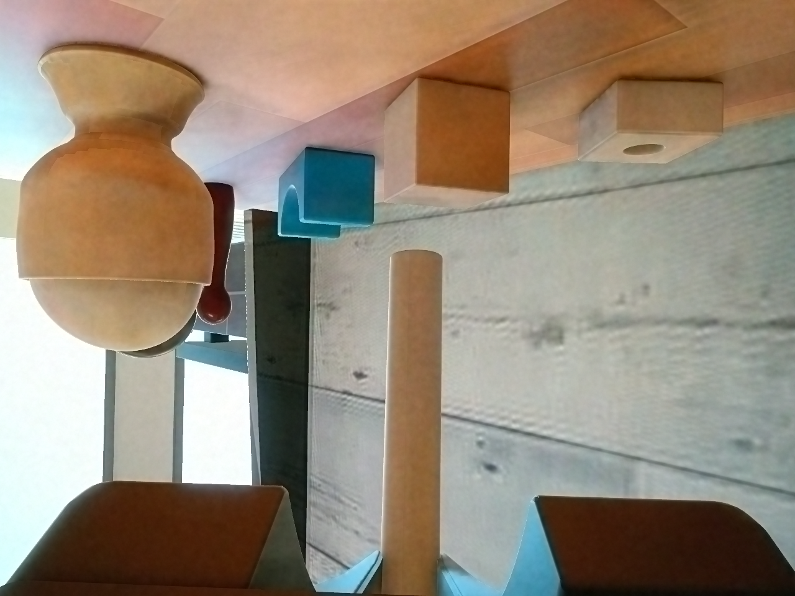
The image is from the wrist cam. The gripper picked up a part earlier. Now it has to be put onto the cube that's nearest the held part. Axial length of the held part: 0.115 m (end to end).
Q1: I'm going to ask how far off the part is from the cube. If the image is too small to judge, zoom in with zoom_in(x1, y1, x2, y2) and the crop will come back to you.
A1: zoom_in(220, 130, 540, 450)
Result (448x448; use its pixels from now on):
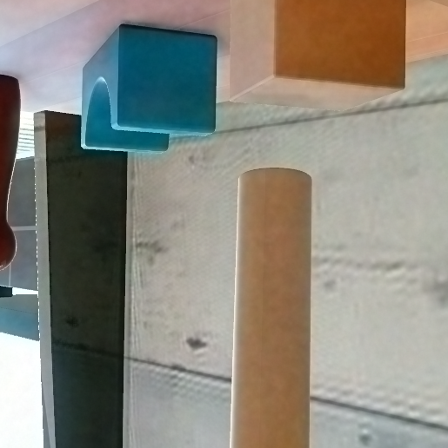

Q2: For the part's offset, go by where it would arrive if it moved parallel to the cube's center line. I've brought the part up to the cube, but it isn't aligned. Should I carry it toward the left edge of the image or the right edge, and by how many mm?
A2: The right edge, 7.8 mm

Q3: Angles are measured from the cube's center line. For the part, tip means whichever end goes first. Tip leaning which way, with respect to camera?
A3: Away from the camera.

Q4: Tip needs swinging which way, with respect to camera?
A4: Toward the camera.

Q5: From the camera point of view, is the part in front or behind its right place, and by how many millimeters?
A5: In front, 5.0 mm

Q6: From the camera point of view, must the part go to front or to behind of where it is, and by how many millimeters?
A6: To behind, 5.0 mm

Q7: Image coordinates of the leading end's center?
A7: x=275, y=177

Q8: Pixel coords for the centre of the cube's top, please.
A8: x=313, y=96

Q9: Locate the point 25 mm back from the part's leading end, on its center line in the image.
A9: x=274, y=295

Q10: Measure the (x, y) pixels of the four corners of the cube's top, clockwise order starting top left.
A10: x=227, y=102, x=274, y=76, x=407, y=89, x=343, y=111

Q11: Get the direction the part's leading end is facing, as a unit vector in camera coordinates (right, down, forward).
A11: [0.02, -0.98, 0.21]

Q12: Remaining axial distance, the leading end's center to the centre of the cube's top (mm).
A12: 18.2 mm

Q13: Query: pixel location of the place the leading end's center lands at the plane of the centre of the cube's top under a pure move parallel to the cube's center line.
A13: x=276, y=91

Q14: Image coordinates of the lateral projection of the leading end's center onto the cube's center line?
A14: x=311, y=180
